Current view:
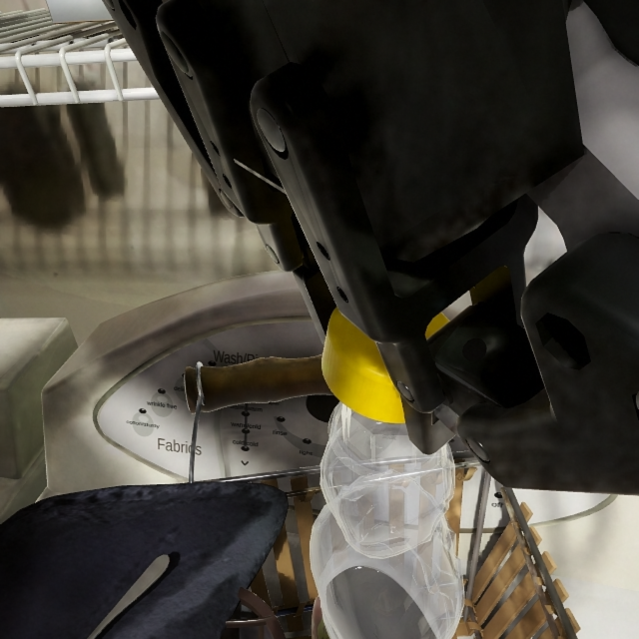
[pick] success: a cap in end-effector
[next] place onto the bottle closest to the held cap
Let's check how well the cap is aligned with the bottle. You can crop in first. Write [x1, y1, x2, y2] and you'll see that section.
[270, 250, 520, 500]
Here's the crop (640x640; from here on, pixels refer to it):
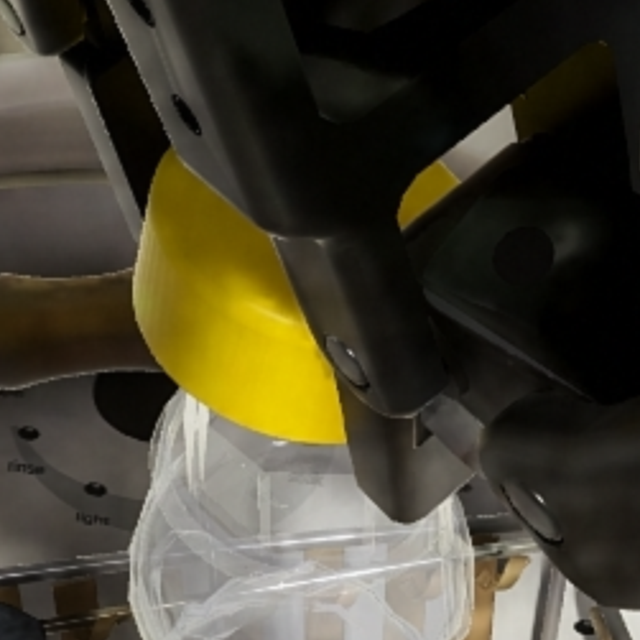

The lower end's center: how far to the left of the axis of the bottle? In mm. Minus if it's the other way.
2.5

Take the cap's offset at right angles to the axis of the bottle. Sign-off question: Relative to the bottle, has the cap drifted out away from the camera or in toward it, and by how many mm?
Out away from the camera, 1.7 mm

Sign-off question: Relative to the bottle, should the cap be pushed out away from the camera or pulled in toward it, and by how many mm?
In toward the camera, 1.7 mm

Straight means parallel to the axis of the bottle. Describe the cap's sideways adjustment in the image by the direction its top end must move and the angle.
Left, 13°

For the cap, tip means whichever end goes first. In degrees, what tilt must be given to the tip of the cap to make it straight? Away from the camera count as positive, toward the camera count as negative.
-3°

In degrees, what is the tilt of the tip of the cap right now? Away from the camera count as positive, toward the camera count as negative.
+3°
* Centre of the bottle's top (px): [317, 384]
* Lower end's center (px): [293, 311]
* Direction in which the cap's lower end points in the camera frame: [-0.13, 0.75, 0.65]
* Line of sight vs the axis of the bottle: 45°
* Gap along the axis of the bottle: 9.1 mm
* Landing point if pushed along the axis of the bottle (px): [294, 373]
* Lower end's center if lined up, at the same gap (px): [317, 322]
